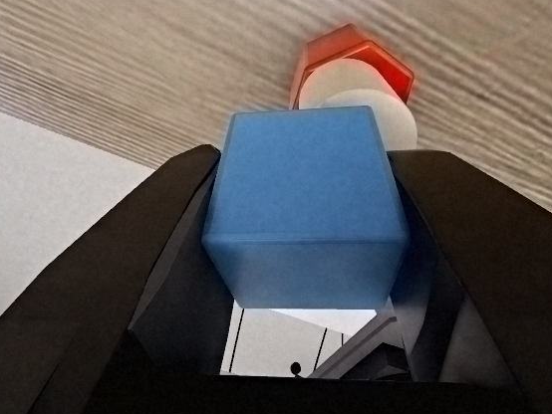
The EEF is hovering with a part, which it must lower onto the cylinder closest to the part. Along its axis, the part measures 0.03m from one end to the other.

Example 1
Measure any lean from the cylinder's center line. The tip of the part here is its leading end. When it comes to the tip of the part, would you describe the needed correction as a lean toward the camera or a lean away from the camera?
Away
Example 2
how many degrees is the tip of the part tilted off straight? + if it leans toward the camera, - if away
+14°
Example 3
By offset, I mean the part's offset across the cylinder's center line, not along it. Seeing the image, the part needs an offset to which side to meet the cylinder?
The right
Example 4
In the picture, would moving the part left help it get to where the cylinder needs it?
No
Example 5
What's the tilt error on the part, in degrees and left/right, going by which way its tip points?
2° right
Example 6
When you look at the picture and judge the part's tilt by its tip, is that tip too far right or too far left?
The tip is too far right.
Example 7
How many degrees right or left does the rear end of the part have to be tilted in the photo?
2° right.
